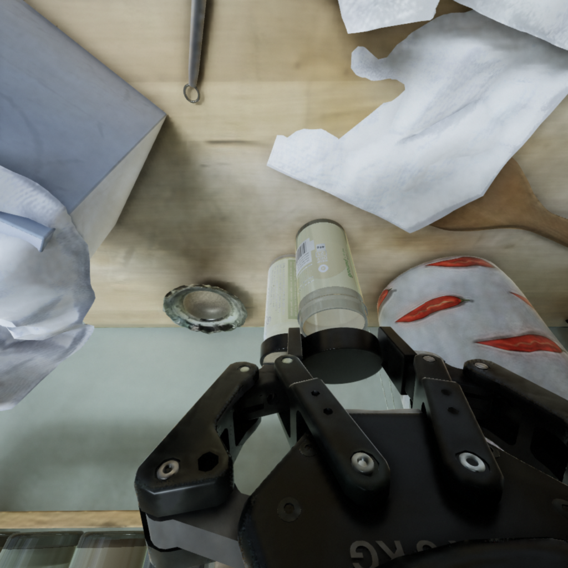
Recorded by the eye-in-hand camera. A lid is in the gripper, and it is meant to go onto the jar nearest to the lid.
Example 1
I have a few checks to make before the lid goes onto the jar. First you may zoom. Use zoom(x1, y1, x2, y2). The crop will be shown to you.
zoom(280, 280, 430, 430)
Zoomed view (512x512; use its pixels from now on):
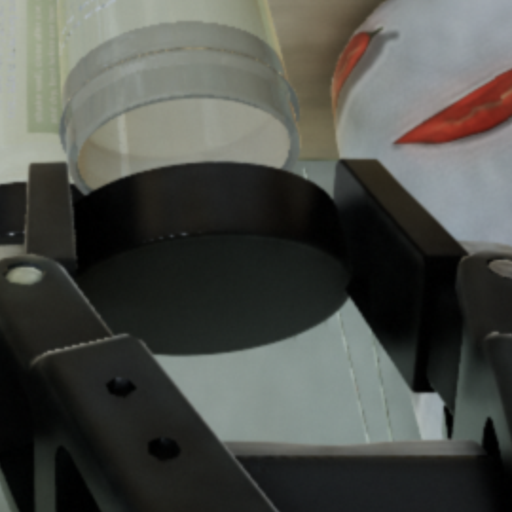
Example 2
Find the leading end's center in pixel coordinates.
[193, 236]
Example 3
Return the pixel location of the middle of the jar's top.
[183, 162]
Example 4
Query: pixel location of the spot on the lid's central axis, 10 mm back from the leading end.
[201, 287]
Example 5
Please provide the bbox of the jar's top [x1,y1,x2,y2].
[66, 92, 302, 220]
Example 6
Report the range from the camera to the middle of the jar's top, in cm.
18.7 cm
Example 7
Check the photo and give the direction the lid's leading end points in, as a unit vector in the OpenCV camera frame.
[-0.01, -0.75, 0.66]
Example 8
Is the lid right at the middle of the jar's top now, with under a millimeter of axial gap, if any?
No
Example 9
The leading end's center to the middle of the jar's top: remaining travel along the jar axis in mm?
18.3 mm
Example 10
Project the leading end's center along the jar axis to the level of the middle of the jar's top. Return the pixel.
[180, 152]
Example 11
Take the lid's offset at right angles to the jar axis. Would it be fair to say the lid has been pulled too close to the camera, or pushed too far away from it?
pulled
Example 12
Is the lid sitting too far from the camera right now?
No
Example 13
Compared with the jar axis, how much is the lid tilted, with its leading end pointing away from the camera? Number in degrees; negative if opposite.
-1
